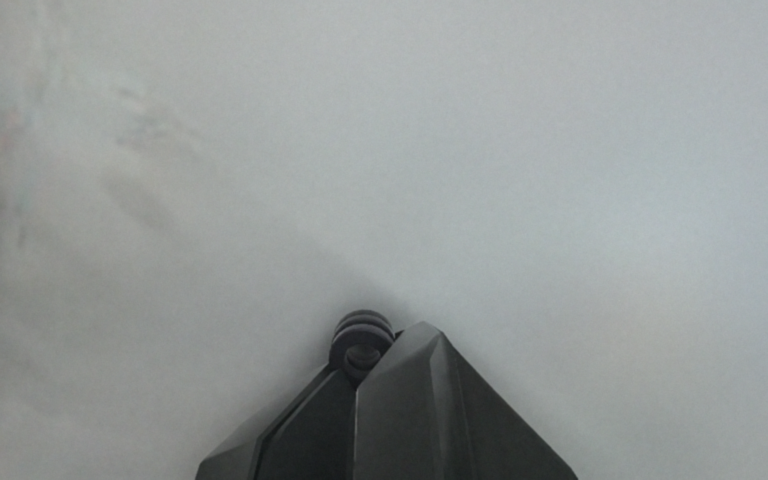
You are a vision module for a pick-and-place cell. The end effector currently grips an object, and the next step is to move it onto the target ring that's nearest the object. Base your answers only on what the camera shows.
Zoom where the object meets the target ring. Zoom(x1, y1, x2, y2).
zoom(280, 280, 400, 400)
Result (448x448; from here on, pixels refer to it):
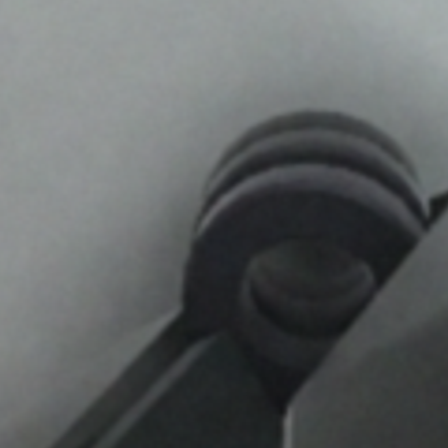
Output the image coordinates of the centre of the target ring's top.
(312, 261)
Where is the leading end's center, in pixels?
(313, 279)
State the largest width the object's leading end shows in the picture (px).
252
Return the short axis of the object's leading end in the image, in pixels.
231
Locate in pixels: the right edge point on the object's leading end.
(439, 291)
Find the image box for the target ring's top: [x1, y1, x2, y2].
[190, 143, 434, 376]
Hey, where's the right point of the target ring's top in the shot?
(436, 270)
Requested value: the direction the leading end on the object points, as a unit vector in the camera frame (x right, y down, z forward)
[0.07, -0.24, 0.97]
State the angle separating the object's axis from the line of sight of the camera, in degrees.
24.8
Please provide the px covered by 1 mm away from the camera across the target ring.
24.6
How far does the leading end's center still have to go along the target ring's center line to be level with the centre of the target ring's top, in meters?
0.0017 m
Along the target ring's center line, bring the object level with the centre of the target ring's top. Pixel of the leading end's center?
(314, 261)
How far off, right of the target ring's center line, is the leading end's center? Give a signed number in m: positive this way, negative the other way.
0.0001
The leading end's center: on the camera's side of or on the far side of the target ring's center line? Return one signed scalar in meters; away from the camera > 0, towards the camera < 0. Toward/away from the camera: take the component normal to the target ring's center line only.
0.0000
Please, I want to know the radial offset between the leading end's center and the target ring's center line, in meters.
0.0001
